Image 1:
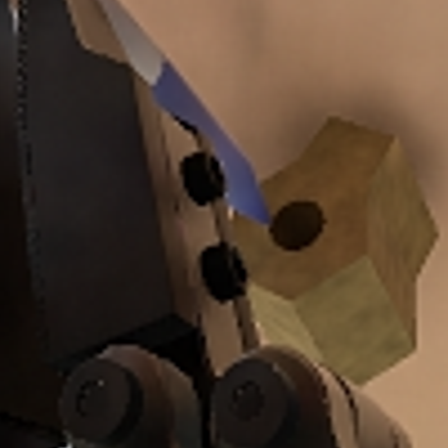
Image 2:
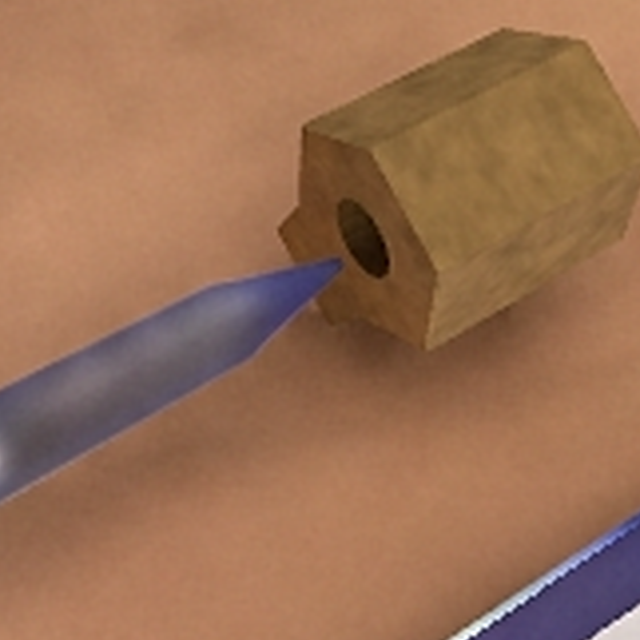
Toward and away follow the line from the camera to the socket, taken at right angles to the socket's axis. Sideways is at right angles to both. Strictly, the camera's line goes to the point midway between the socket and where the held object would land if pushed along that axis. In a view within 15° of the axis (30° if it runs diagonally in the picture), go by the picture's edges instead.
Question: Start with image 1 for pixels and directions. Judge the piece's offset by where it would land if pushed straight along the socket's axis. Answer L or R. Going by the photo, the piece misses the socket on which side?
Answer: L
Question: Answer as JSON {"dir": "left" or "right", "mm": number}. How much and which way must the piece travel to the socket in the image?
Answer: {"dir": "right", "mm": 4.2}
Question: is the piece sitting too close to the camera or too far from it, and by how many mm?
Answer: too close to the camera, 0.8 mm
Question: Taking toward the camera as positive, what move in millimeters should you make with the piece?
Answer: -0.8 mm
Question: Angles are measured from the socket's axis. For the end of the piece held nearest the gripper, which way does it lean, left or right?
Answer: left
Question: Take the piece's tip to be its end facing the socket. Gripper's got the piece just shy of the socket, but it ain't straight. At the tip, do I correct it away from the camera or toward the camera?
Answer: Toward
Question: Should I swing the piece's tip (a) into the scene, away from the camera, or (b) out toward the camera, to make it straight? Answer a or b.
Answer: b
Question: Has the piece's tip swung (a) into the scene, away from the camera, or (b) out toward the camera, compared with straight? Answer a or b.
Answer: a
